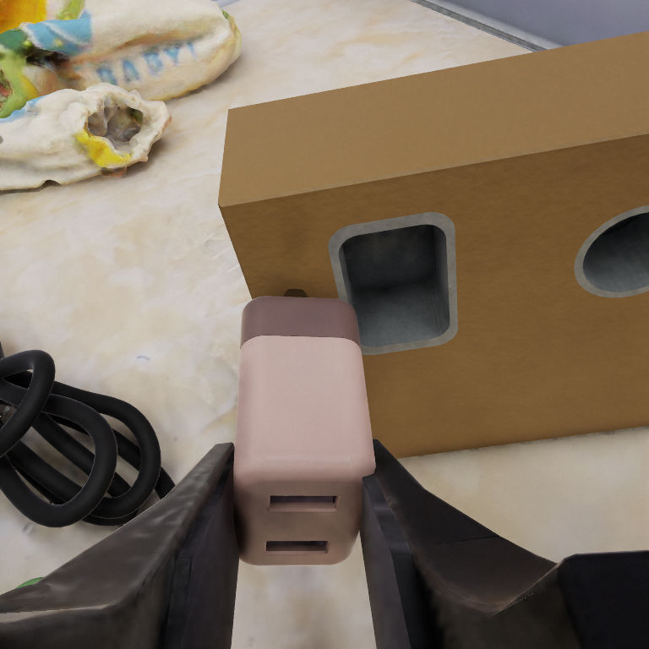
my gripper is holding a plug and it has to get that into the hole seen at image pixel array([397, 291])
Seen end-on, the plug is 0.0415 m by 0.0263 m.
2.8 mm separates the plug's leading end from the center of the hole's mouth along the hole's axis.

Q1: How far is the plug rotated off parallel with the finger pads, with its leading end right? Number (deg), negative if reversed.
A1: 0

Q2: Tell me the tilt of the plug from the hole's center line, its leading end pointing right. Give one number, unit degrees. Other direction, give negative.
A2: -1

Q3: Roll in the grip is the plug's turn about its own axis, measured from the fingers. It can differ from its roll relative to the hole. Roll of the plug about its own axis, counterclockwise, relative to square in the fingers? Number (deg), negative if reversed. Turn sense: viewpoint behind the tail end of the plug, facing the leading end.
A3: -7

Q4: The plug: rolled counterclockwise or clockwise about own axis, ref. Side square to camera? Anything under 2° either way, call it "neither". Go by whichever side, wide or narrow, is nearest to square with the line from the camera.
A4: Clockwise

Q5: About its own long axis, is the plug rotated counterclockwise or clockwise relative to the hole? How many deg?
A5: Clockwise, 16°

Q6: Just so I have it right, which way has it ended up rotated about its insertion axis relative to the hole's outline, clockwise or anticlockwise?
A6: Clockwise

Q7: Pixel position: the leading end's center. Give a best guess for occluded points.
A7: (293, 308)

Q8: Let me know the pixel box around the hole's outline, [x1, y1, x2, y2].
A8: [335, 220, 450, 349]

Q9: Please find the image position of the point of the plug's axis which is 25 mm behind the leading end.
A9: (295, 381)

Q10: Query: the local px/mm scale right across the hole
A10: 3.8

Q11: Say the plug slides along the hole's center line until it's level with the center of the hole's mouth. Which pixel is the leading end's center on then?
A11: (293, 300)

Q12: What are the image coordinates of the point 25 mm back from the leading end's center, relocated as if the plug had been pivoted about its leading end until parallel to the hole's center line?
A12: (295, 382)
